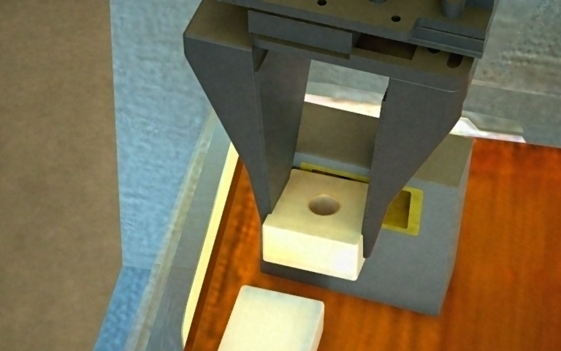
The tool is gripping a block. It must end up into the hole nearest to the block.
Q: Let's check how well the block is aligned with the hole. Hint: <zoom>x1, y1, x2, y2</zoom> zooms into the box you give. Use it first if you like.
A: <zoom>170, 61, 460, 351</zoom>
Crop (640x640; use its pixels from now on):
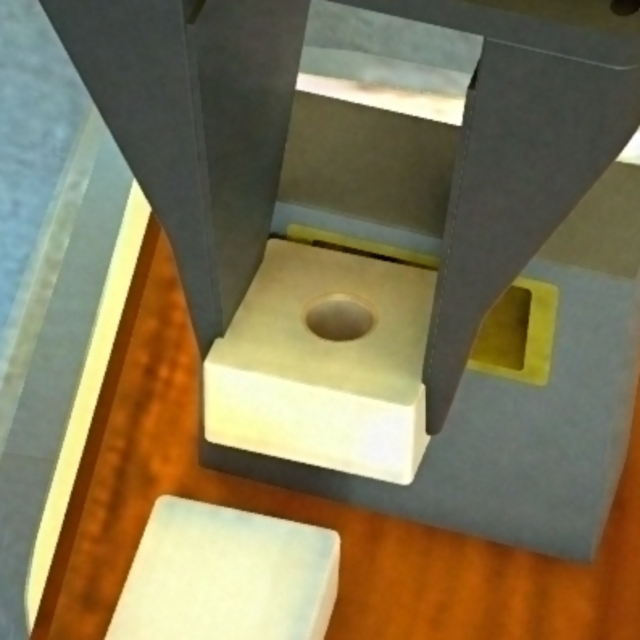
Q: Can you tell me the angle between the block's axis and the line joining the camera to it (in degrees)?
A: 42
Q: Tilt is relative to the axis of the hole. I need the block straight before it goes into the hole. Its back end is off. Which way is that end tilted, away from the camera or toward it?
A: Toward the camera.
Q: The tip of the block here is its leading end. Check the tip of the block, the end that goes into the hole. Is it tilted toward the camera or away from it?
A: Away from it
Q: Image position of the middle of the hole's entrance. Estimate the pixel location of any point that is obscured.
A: (418, 305)
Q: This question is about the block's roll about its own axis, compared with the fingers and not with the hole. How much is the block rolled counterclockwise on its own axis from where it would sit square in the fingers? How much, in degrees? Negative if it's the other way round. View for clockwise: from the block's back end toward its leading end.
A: 3
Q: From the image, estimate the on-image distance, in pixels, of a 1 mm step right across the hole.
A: 6.8
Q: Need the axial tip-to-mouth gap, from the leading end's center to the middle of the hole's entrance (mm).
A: 1.5
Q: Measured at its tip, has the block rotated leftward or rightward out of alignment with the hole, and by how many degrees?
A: Rightward, 2°
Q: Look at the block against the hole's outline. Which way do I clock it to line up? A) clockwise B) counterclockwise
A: A
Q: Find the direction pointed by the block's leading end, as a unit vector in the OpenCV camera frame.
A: [0.31, -0.60, 0.74]
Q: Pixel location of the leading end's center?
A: (367, 294)
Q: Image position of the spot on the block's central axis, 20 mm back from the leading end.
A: (327, 380)
